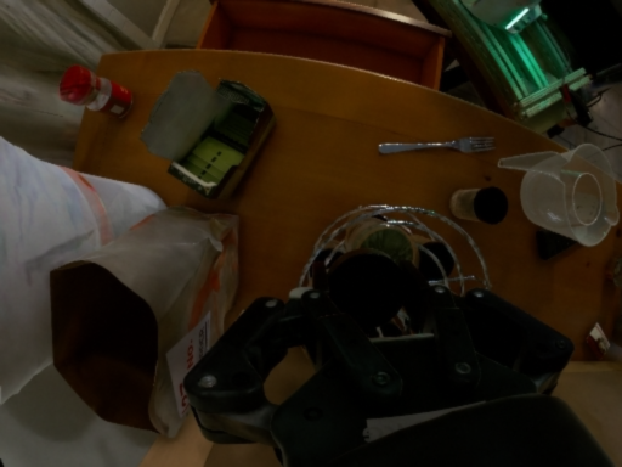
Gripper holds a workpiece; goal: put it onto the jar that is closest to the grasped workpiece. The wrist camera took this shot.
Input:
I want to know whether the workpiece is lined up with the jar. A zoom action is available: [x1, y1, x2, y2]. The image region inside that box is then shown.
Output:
[270, 180, 470, 380]
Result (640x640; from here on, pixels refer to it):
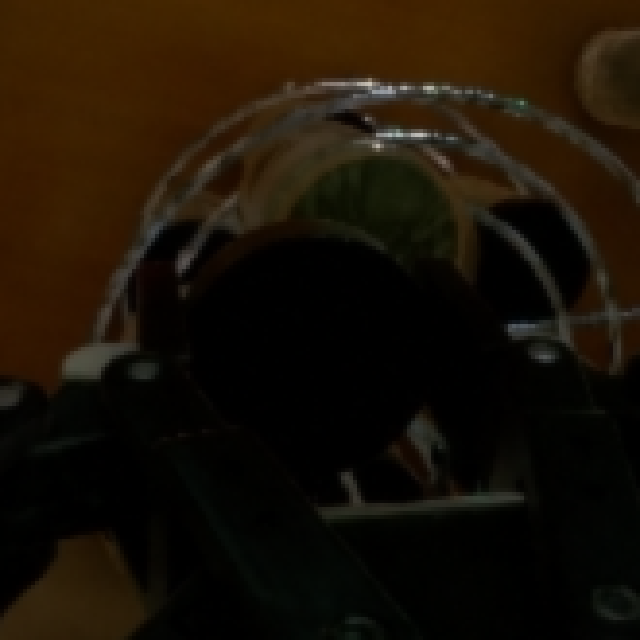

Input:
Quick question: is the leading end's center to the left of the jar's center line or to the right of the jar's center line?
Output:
Left

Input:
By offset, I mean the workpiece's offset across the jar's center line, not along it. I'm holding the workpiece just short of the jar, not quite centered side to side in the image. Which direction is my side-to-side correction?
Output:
Rightward.

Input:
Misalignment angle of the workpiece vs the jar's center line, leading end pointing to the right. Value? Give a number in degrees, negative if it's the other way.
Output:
-3

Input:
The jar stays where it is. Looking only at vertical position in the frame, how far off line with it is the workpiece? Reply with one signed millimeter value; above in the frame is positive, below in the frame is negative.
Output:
-12.5 mm

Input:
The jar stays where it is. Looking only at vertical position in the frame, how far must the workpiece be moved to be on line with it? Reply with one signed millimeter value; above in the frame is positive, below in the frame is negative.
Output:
+12.5 mm

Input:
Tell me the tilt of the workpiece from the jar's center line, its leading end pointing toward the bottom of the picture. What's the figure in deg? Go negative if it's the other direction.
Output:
-4

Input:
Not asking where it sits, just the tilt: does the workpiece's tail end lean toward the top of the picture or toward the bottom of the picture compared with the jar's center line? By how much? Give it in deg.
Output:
4 degrees down
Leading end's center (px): (299, 340)
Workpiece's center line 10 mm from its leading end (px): (309, 361)
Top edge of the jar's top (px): (371, 155)
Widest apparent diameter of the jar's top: 185 px
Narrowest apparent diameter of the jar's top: 174 px

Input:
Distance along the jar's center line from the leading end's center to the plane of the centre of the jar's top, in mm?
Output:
Can't tell exactly from this far: probably 6 to 26 mm. A closer look would help.
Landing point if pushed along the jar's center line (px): (287, 310)
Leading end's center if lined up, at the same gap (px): (389, 271)
